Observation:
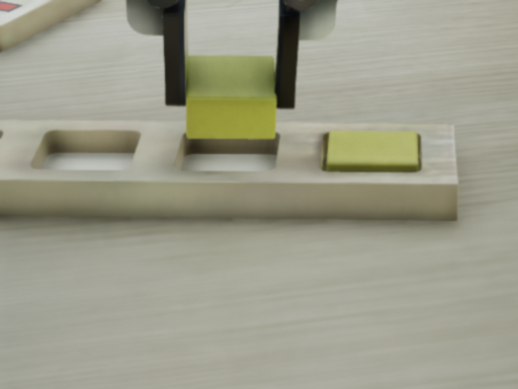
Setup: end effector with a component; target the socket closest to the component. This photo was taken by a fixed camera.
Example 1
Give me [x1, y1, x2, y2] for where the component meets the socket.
[120, 20, 330, 230]
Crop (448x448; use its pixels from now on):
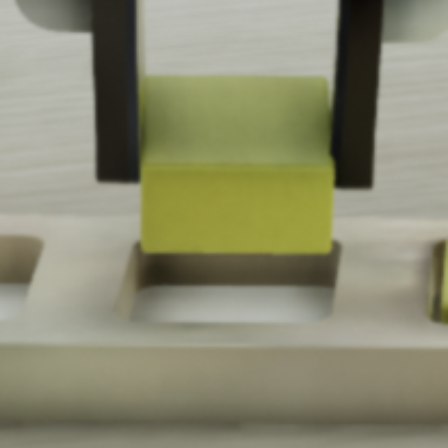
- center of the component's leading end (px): (234, 207)
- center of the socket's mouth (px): (230, 278)
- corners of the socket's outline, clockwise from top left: (135, 235), (343, 237), (329, 323), (110, 320)
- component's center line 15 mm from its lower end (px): (236, 127)
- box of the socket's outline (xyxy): [110, 235, 343, 323]
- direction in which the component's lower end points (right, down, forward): [-0.03, 0.83, 0.55]
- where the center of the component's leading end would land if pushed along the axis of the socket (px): (237, 283)
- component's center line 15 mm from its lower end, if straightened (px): (232, 121)

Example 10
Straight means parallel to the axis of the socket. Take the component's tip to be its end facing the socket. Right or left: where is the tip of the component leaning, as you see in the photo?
left

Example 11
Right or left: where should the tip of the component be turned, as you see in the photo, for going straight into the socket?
right

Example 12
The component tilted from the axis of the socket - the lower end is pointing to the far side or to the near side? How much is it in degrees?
far side, 9 degrees

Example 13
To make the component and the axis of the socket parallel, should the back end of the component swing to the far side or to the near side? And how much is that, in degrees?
far side, 9 degrees

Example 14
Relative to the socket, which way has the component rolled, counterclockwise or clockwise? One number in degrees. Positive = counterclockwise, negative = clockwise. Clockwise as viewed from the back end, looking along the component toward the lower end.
6

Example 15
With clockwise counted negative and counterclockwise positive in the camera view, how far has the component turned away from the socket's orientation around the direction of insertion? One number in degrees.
+6°

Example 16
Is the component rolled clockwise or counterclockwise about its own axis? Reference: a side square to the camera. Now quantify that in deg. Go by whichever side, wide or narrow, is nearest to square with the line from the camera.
counterclockwise, 1 degree

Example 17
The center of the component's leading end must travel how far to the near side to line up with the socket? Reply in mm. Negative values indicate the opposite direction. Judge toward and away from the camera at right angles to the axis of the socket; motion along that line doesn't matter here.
-2.5

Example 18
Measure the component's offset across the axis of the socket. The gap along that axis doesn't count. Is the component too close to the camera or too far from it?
Too close

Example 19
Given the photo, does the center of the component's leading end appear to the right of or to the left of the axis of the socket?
right

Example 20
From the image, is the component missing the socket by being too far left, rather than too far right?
No
